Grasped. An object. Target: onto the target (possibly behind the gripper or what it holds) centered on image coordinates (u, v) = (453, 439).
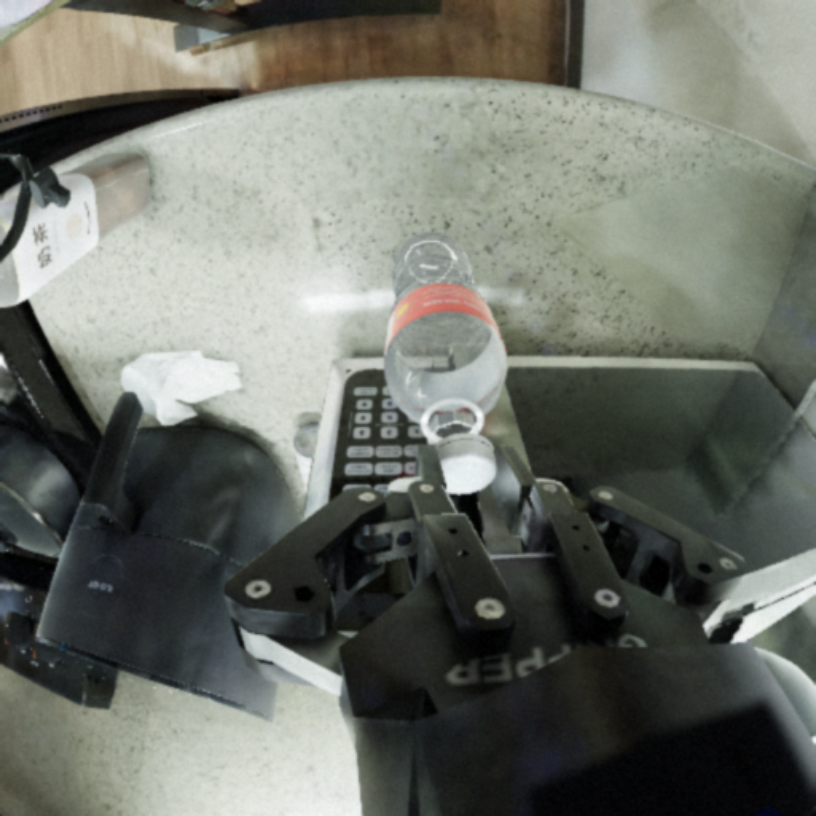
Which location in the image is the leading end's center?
(461, 454)
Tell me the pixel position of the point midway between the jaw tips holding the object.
(463, 466)
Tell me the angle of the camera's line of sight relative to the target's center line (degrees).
47.2 degrees
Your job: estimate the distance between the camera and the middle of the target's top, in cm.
17.9 cm
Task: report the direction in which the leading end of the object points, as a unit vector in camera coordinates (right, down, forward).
[-0.02, -0.68, 0.73]
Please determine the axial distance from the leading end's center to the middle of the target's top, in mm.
6.6 mm
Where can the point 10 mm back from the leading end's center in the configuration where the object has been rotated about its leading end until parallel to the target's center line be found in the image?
(464, 473)
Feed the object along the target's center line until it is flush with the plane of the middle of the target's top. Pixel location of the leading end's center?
(459, 443)
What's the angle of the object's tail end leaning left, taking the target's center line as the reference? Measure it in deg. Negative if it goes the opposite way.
-0.1
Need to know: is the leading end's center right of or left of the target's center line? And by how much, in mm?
right, 2.4 mm
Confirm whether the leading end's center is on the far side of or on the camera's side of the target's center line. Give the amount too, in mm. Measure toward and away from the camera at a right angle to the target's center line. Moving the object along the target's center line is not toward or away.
far side, 2.9 mm
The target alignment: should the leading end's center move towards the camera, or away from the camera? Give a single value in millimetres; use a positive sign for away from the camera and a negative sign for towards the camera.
-2.9
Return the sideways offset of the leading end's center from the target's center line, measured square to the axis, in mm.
3.7 mm
